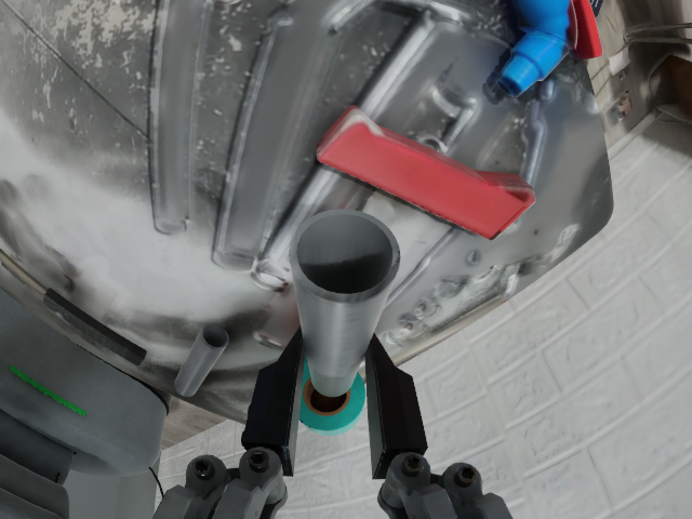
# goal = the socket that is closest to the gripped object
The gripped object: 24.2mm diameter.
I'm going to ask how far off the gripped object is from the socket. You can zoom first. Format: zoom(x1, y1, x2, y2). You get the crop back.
zoom(270, 280, 430, 440)
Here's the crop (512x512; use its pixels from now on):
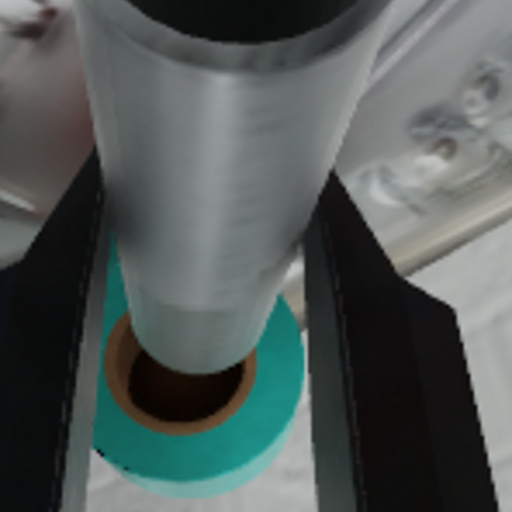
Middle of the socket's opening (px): (180, 361)
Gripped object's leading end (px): (198, 308)
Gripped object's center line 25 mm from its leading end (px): (201, 275)
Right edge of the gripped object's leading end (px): (266, 309)

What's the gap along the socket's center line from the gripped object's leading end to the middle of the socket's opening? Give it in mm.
Unclear when looking along the axis: about 7 to 29 mm. A look from the side would settle it.
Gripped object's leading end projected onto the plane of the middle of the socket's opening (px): (203, 337)
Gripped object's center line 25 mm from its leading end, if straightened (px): (190, 264)

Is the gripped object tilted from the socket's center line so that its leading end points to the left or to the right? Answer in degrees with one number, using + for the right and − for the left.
-4

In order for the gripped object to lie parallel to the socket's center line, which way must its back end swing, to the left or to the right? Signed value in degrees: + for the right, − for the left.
-4

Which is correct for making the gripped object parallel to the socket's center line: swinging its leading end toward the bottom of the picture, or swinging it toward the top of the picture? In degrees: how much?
4° down

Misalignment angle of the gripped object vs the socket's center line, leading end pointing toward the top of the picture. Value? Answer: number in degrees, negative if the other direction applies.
4

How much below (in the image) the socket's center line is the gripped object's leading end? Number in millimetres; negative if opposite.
-5

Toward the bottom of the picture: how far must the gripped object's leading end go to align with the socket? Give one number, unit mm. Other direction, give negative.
5
